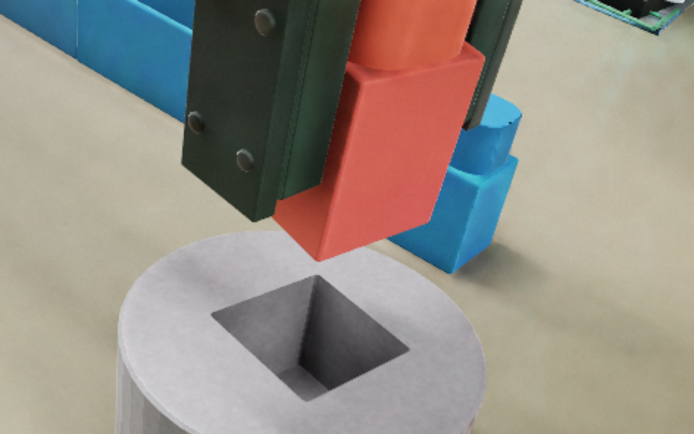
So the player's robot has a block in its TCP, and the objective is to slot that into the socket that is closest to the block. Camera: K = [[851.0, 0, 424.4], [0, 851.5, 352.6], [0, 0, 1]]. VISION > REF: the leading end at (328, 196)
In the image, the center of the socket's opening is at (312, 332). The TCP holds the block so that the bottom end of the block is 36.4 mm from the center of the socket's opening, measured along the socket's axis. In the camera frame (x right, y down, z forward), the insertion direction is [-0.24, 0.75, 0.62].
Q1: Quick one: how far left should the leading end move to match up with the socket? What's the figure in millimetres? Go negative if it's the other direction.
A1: -2.5

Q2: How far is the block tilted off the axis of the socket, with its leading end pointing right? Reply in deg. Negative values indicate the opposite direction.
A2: -2

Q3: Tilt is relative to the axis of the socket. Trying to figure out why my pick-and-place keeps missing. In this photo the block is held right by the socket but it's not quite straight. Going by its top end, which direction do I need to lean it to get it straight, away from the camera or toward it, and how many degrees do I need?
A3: Away from the camera, 5°

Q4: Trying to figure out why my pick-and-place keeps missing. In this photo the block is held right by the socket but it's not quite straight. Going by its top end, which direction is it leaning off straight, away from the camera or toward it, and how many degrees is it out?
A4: Toward the camera, 5°

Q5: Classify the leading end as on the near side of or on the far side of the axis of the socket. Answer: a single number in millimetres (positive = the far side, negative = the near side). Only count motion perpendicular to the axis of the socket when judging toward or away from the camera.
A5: +0.3

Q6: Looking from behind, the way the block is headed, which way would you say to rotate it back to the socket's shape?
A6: Counterclockwise.

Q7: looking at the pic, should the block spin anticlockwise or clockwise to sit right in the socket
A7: anticlockwise

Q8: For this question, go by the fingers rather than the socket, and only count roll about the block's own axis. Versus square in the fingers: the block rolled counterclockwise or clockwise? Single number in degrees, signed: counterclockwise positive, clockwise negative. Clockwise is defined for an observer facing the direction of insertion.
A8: -7

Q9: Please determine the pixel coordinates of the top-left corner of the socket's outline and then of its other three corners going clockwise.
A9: (208, 314), (317, 273), (411, 350), (305, 403)

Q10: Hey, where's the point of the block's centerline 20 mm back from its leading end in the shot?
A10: (348, 113)

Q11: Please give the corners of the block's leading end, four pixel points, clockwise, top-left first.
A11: (222, 169), (338, 139), (430, 222), (317, 263)

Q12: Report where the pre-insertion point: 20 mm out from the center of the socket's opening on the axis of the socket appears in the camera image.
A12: (326, 263)

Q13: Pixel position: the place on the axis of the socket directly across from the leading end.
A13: (340, 199)

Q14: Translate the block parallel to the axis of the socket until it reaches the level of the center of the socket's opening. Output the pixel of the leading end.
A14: (302, 329)

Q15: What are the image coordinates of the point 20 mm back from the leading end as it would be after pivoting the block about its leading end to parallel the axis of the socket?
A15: (346, 107)
